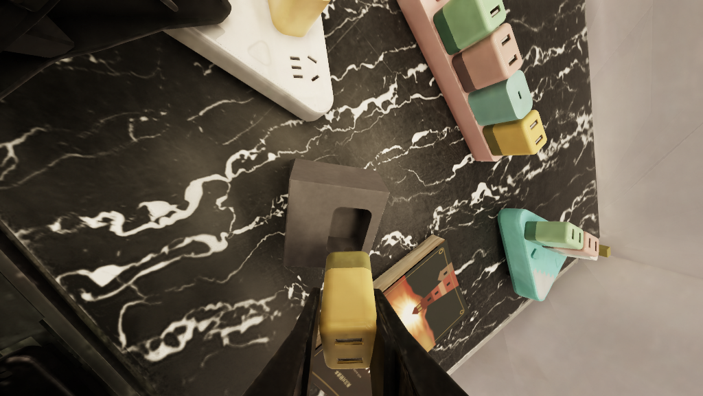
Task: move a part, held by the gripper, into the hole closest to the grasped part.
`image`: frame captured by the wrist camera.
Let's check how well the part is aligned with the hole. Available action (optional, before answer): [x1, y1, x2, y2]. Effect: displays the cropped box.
[260, 160, 460, 360]
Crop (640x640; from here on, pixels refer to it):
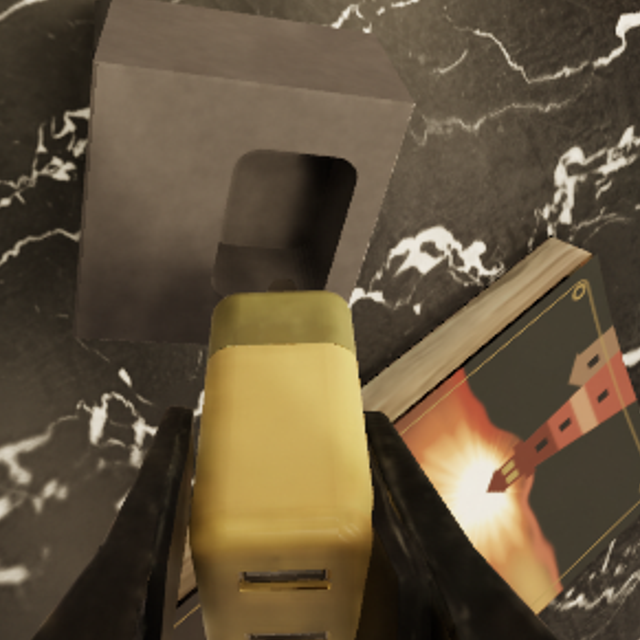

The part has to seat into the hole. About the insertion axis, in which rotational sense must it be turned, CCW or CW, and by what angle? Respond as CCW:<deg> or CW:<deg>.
CW:13

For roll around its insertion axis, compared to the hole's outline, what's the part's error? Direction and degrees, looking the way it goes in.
Counterclockwise 13°

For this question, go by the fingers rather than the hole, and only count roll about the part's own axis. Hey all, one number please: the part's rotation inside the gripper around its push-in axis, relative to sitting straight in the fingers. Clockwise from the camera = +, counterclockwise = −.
-6°

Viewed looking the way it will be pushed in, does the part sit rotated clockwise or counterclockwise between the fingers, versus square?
counterclockwise

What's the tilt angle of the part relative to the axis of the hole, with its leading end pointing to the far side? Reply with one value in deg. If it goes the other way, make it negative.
0

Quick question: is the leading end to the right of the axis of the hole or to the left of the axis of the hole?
left

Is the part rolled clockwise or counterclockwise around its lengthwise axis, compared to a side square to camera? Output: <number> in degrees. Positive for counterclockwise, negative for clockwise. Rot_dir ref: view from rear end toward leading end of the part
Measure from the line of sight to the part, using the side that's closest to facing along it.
+1

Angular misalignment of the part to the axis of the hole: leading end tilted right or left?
right

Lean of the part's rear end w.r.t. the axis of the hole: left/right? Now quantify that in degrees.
6° left

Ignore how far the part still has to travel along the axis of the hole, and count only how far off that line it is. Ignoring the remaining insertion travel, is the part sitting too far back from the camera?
Yes.
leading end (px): (283, 302)
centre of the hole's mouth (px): (282, 231)
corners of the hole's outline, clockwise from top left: (237, 146), (363, 160), (320, 304), (208, 297)
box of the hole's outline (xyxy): [208, 146, 363, 304]
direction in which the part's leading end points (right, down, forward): [-0.02, -0.51, 0.86]
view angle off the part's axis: 45°
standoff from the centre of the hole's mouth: 8.4 mm
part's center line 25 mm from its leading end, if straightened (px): (297, 396)
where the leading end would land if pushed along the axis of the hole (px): (279, 276)
